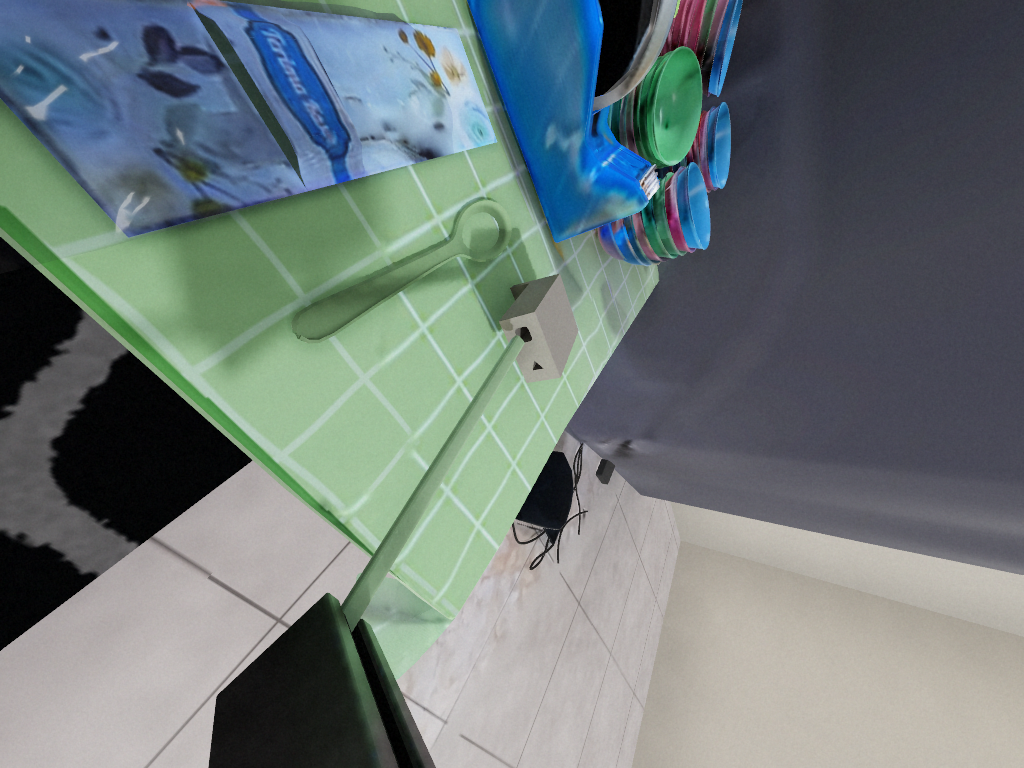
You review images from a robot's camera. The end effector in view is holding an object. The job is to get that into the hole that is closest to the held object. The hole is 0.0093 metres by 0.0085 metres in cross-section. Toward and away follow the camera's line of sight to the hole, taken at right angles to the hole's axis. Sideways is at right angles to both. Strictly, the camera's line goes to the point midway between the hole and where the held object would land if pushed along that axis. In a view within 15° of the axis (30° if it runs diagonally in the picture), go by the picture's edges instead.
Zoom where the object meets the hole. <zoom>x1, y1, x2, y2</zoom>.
<zoom>460, 300, 560, 400</zoom>
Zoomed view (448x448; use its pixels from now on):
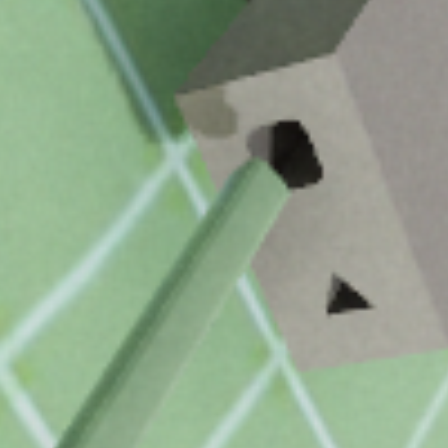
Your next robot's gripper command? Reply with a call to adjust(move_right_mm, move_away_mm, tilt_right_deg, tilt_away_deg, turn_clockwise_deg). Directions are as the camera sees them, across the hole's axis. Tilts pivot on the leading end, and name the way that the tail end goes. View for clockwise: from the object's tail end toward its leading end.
adjust(0.6, 0.3, -1, 0, 21)
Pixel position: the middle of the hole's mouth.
(284, 156)
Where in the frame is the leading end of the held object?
(261, 182)
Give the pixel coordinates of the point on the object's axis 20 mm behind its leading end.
(207, 270)
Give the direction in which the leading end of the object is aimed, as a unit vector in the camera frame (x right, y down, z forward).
[0.31, -0.58, 0.75]
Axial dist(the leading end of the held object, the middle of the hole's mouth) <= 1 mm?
no
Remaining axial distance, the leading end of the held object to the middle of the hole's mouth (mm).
8 mm
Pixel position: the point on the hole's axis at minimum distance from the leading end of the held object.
(264, 186)
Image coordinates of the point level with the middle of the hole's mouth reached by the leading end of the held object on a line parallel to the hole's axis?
(281, 151)
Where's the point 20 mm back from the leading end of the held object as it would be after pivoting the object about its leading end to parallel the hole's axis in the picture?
(204, 270)
